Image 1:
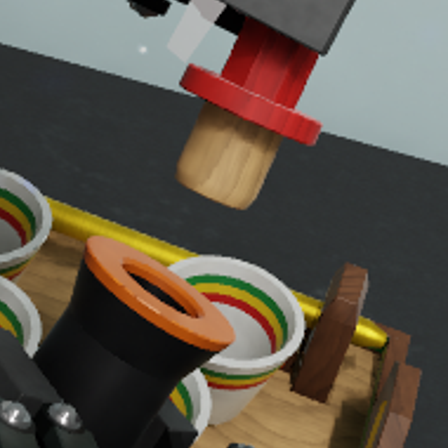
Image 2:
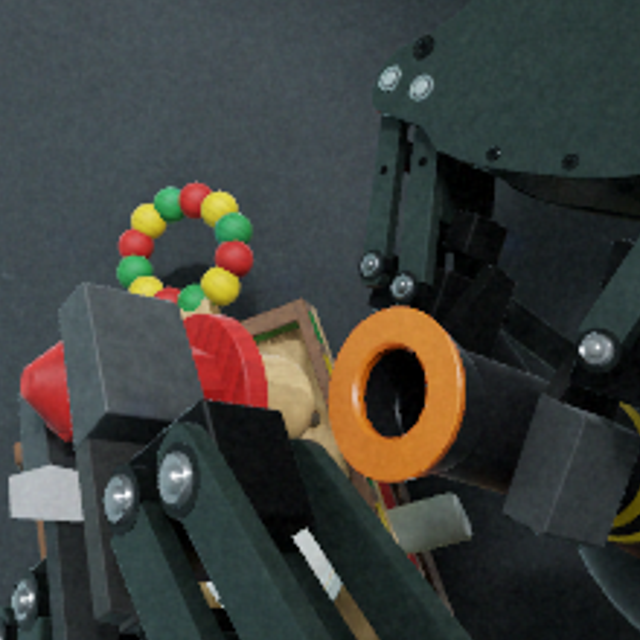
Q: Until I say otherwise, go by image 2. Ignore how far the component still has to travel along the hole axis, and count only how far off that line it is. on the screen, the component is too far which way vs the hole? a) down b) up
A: a
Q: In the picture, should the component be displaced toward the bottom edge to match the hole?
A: No
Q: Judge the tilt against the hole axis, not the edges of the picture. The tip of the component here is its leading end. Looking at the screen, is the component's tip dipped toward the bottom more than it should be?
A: No
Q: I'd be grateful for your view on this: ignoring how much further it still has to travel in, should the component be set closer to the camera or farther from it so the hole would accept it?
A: closer
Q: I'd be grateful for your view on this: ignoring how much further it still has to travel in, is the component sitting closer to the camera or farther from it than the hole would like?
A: farther
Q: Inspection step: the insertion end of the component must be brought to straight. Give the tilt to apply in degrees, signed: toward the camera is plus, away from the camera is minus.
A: 5°
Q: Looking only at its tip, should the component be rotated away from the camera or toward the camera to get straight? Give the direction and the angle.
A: Toward the camera, 5°
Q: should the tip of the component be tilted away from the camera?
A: no
